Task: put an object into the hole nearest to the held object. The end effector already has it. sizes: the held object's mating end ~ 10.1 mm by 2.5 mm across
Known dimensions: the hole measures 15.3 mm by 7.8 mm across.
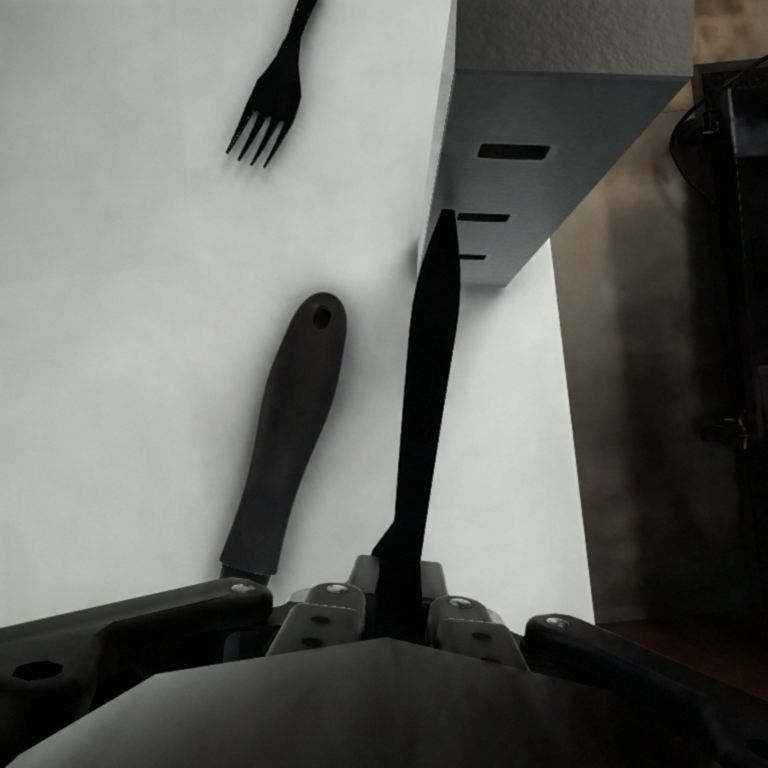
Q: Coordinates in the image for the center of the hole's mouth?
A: (483, 217)
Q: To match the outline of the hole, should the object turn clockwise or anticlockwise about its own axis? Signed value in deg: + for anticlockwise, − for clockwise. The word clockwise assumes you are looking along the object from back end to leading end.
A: 0
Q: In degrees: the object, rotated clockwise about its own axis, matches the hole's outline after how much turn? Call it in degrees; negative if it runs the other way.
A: 0
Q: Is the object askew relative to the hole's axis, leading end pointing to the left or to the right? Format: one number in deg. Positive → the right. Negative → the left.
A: 4
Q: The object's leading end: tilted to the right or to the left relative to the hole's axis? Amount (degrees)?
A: Right, 4°
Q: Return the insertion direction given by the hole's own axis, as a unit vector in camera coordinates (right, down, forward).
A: [0.04, -1.00, 0.05]
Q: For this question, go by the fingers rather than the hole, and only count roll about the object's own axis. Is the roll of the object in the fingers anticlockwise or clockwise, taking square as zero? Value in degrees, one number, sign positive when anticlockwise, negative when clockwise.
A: -1
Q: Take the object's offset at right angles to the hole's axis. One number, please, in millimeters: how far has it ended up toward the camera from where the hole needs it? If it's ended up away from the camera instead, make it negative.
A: +11 mm
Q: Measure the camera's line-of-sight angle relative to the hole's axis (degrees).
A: 72°
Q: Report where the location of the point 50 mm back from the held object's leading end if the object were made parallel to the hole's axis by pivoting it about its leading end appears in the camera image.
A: (441, 386)
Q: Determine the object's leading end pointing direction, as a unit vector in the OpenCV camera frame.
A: [0.12, -0.99, 0.05]
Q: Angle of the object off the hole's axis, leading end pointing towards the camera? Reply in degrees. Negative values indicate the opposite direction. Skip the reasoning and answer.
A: -1
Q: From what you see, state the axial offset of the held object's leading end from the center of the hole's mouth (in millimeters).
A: 1 mm
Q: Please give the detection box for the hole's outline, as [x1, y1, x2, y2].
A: [456, 212, 511, 222]
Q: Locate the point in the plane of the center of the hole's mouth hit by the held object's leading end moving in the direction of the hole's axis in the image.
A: (448, 205)
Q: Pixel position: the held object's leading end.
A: (448, 210)
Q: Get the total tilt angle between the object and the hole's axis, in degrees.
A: 4°
